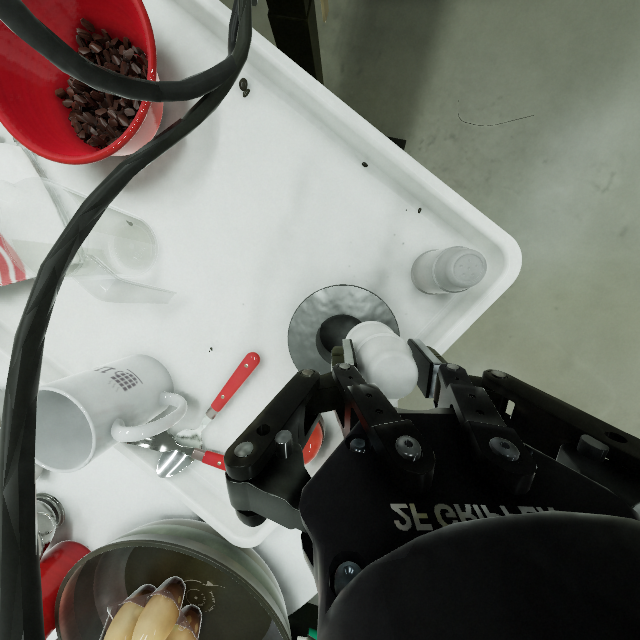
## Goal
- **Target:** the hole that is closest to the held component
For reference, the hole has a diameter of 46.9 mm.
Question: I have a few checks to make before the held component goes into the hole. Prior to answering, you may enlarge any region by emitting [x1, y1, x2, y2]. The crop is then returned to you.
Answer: [270, 260, 460, 450]
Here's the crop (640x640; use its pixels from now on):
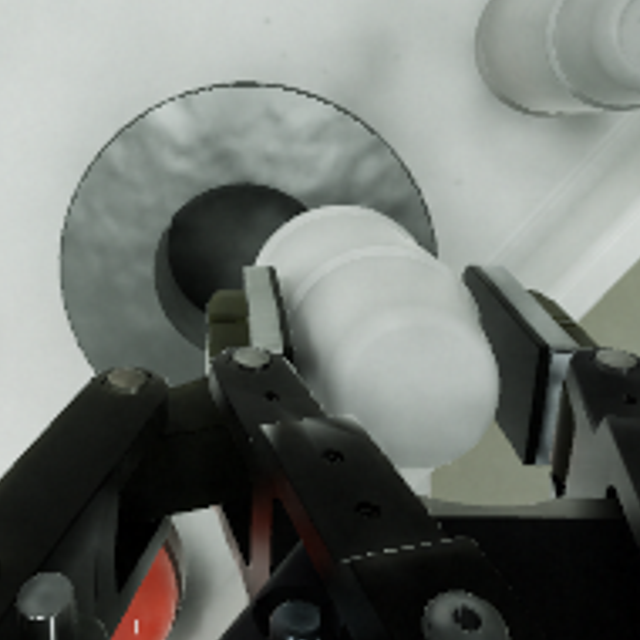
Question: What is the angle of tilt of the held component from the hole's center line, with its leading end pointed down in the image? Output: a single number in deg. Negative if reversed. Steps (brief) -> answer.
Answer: Leading end at (339, 294)
50 mm back along its center line: (388, 357)
If it were straight, that would be at (365, 366)
The difference has a component of 10.1 px up in the image
At about 5.33 px/mm, that's 10.1 / 5.33 = 1.9 mm
Its tail end leans asin(1.9 / 50) = 2° that way, so its leading end points down in the image
=> 2
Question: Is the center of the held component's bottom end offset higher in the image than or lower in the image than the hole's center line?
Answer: Lower
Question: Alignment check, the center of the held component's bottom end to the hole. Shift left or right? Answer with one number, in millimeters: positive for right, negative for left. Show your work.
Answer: Leading end at (339, 294), hole at (243, 273)
Gap along the axis ≈ 12.2 mm
Pushed straight in, it lands at (334, 281)
Its miss has a component of 90.9 px right
Scale that way ≈ 3.94 px/mm
Offset = 90.9 / 3.94 = 23.1 mm
=> -23.1
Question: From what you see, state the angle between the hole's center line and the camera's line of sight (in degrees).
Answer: 14°
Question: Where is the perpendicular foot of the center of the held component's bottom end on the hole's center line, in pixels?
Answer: (242, 285)
